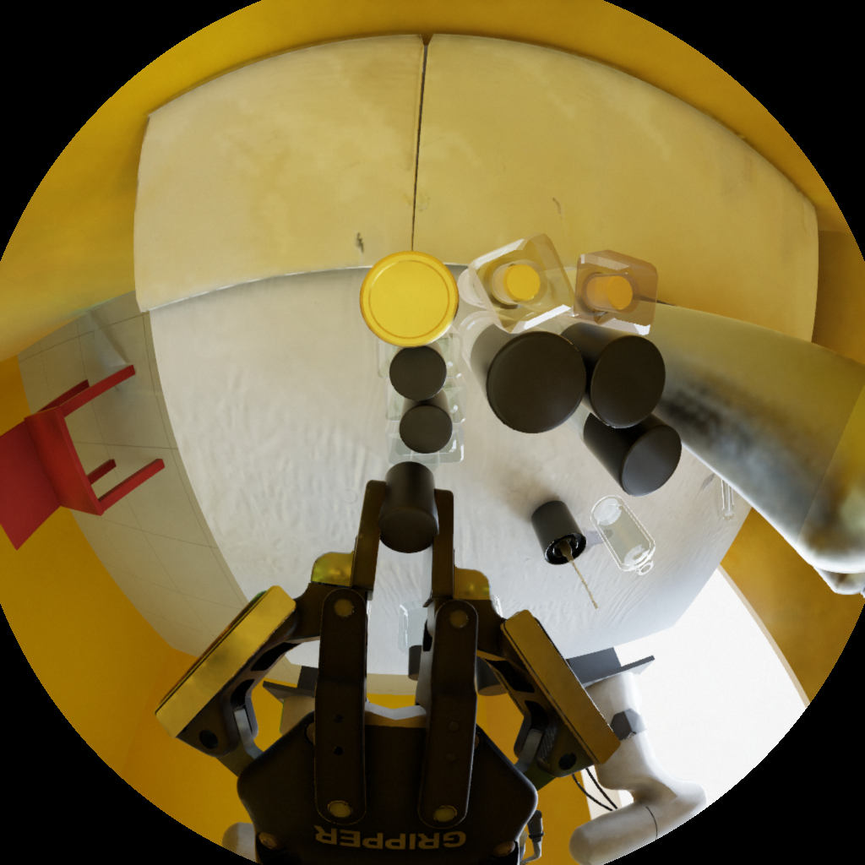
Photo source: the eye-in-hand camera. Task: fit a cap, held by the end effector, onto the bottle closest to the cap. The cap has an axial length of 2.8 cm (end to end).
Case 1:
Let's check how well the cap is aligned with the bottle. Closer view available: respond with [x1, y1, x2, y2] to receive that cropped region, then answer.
[340, 450, 480, 590]
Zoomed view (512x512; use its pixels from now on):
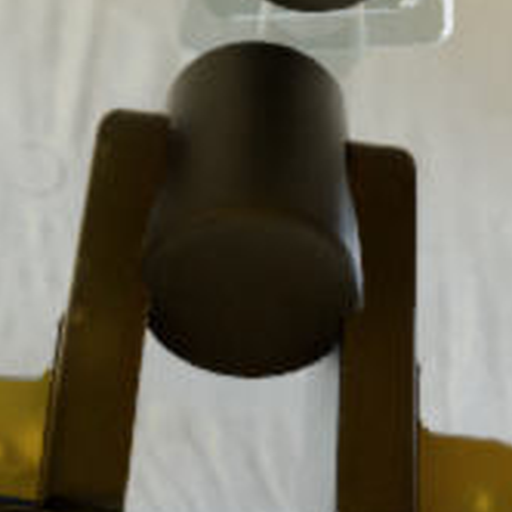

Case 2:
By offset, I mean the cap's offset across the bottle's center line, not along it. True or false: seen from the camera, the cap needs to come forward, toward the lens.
False

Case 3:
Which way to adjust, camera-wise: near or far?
Far.

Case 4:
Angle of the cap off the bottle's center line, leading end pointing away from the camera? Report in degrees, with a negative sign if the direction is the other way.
1

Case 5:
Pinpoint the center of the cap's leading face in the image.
[255, 122]

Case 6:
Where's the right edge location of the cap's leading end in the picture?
[348, 124]

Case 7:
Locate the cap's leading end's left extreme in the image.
[162, 120]

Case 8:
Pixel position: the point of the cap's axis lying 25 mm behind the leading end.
[248, 283]

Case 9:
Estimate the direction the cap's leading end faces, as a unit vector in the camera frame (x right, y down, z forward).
[-0.04, -0.41, 0.91]

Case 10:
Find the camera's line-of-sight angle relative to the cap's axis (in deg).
33°

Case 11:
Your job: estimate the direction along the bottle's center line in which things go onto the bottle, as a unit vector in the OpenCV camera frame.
[-0.03, -0.42, 0.91]

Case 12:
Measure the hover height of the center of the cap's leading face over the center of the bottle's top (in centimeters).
1.84 cm

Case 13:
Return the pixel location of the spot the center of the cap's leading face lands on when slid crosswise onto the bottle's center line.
[313, 131]

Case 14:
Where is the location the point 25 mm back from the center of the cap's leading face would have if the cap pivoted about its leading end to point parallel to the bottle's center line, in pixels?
[246, 286]

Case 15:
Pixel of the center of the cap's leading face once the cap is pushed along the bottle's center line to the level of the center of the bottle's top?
[261, 33]
